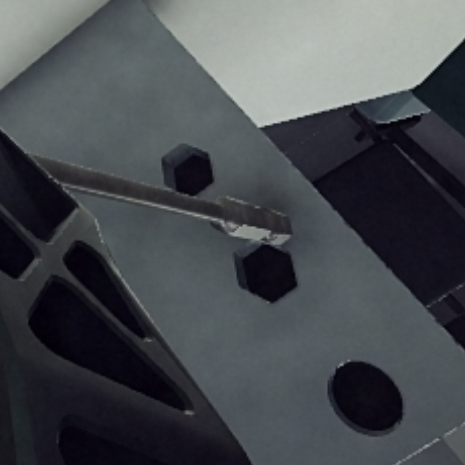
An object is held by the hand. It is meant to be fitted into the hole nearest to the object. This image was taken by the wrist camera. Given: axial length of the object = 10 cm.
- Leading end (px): [277, 227]
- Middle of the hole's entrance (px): [264, 269]
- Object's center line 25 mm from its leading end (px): [225, 215]
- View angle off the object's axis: 20°
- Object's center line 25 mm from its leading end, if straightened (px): [257, 205]
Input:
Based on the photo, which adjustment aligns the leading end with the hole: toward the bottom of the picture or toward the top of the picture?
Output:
Down
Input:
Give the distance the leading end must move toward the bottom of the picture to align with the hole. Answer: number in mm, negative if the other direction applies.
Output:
8
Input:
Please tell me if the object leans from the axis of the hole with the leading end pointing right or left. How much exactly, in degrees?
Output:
Right, 14°
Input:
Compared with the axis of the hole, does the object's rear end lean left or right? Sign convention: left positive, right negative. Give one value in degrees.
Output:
14
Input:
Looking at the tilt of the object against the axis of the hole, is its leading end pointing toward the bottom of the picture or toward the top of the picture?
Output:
Up
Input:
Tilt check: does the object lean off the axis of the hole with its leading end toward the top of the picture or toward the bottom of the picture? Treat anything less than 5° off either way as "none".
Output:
none
